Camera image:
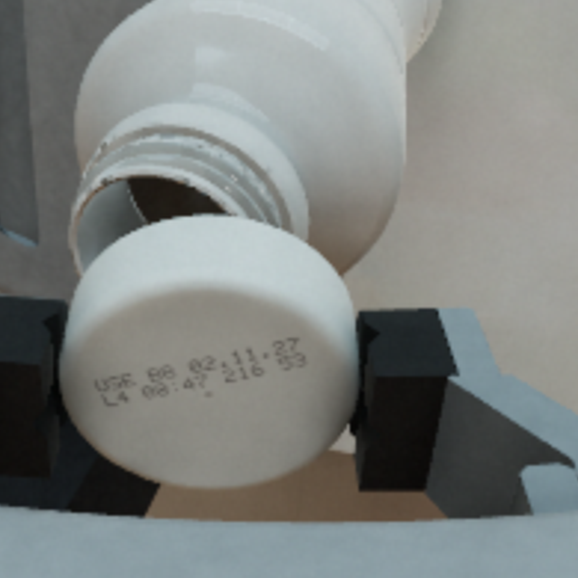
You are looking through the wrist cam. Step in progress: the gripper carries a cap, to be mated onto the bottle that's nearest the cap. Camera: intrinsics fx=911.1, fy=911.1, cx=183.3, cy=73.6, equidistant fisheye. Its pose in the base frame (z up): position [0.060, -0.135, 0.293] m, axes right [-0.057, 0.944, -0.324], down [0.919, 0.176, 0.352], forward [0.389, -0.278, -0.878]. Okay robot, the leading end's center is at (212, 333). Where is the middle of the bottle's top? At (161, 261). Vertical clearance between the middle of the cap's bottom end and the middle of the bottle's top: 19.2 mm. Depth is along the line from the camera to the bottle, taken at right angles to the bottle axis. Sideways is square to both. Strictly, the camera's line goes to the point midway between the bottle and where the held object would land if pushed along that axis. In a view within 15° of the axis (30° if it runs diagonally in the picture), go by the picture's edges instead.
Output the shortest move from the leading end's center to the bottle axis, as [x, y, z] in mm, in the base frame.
[4.3, -14.1, 0.0]
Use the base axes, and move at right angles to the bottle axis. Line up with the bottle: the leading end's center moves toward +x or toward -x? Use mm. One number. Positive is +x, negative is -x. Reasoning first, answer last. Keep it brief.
Move to the right ≈ -11.7 mm, along [0.35, 0.94, 0.00]
Move away from the viewer ≈ 9.0 mm, along [0.94, -0.35, 0.00]
x: -11.7 × 0.35 + 9.0 × 0.94 = 4.4 mm
Answer: 4.4
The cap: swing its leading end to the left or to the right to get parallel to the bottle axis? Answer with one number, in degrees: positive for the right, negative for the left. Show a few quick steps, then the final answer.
Leading end at (212, 333)
10 mm back along its center line: (209, 382)
If it were straight, that would be at (188, 378)
The difference has a component of 19.4 px to the right
At about 7.86 px/mm, that's 19.4 / 7.86 = 2.5 mm
Its tail end leans asin(2.5 / 10) = 14° that way, so its leading end points to the left
Answer: 14
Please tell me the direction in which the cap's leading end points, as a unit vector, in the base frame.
[0.00, -0.26, -0.96]
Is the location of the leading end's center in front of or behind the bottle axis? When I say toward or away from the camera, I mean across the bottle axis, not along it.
In front
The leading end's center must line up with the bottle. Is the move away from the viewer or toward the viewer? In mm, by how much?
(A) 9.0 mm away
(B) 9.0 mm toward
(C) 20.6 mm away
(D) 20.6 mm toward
A
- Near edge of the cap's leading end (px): (275, 225)
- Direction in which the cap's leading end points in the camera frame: [0.06, -0.39, 0.92]
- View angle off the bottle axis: 39°
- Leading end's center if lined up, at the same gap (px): (114, 331)
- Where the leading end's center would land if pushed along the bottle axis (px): (249, 259)
